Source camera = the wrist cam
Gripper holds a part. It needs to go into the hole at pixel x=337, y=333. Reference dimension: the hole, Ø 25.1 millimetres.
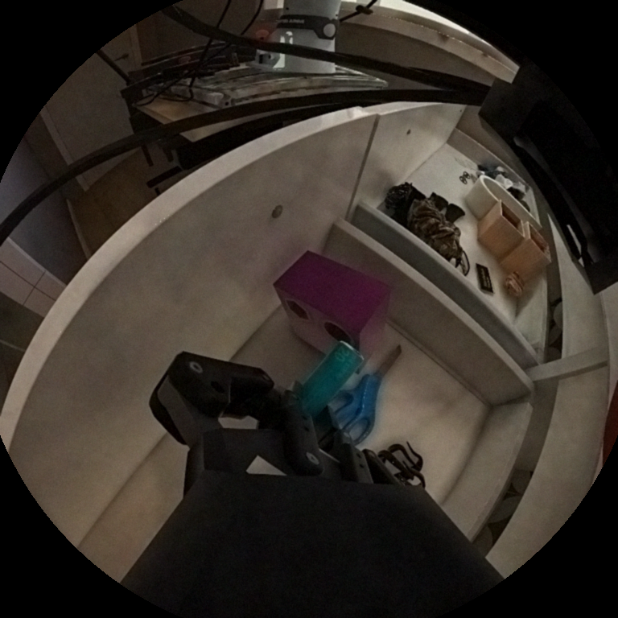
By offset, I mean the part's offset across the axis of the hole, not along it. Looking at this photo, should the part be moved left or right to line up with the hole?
It should be moved left.
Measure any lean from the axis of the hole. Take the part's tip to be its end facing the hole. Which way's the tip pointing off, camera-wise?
Toward the camera.
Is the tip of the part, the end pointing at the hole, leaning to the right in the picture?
Yes
